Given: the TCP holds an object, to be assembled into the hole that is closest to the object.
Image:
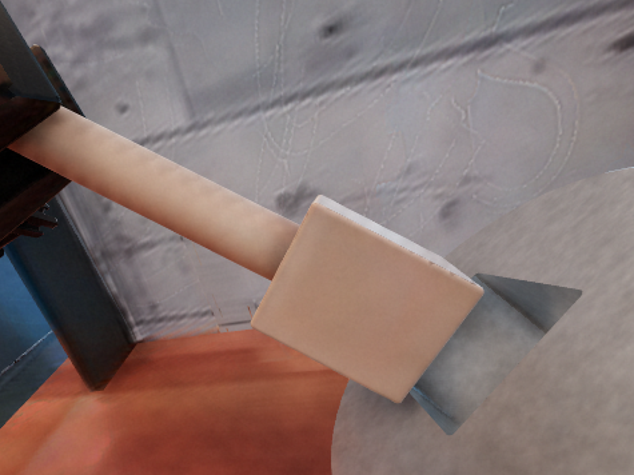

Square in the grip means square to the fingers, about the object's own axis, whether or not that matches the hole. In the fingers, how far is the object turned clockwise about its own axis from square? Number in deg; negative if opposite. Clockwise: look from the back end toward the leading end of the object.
18
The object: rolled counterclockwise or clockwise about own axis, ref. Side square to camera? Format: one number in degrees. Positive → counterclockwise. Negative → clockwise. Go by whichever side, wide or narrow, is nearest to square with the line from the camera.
-13
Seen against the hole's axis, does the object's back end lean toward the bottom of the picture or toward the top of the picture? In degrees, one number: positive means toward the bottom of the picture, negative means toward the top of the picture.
11
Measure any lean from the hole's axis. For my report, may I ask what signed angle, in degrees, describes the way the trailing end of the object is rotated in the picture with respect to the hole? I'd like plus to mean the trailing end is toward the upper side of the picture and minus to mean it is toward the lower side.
-11°
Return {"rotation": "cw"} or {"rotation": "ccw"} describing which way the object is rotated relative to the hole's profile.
{"rotation": "cw"}
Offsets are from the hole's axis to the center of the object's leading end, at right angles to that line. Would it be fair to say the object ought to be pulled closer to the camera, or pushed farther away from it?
pulled
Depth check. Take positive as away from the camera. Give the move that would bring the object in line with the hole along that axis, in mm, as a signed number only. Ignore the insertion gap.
-6.7
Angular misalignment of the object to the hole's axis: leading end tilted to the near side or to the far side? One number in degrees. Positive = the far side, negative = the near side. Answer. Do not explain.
-3
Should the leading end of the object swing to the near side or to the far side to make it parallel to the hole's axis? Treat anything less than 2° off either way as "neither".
far side
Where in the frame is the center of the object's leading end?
[424, 325]
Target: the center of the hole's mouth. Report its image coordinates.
[465, 340]
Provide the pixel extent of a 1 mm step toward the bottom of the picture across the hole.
5.3
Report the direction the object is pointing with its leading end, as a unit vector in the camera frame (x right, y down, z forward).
[0.89, 0.46, -0.01]
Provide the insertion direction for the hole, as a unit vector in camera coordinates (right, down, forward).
[0.79, 0.60, 0.08]
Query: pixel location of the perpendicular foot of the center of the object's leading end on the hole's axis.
[446, 325]
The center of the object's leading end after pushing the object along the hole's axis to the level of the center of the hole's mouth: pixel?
[442, 339]
